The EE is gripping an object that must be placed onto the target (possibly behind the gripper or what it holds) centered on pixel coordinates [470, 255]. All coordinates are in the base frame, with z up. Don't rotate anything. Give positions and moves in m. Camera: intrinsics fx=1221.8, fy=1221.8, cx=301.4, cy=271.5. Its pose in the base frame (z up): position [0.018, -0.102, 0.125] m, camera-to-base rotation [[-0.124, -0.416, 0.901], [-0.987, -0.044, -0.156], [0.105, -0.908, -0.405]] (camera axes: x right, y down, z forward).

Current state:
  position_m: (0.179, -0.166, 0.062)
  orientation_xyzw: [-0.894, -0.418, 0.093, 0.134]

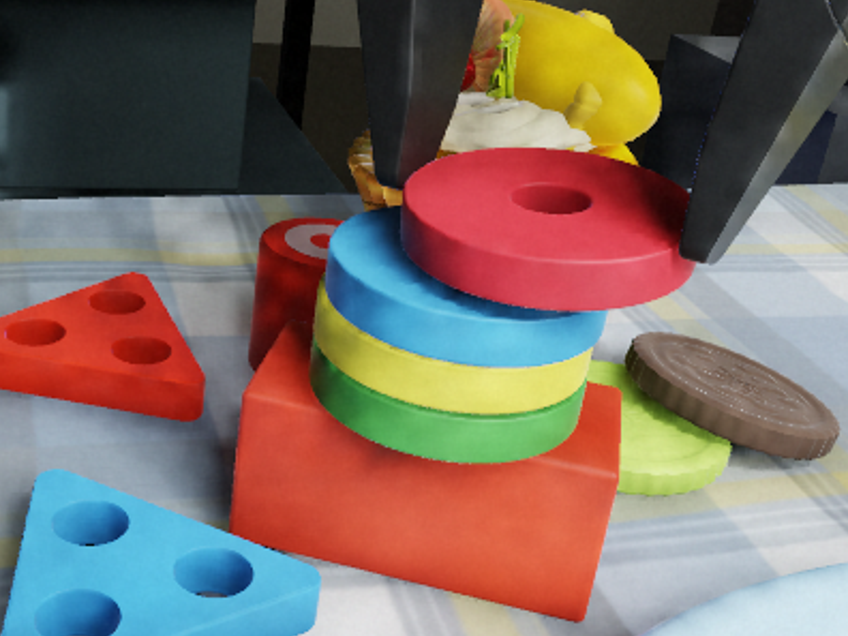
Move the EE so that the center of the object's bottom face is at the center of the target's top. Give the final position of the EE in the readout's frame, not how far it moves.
(0.183, -0.156, 0.058)
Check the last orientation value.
[-0.894, -0.418, 0.093, 0.134]
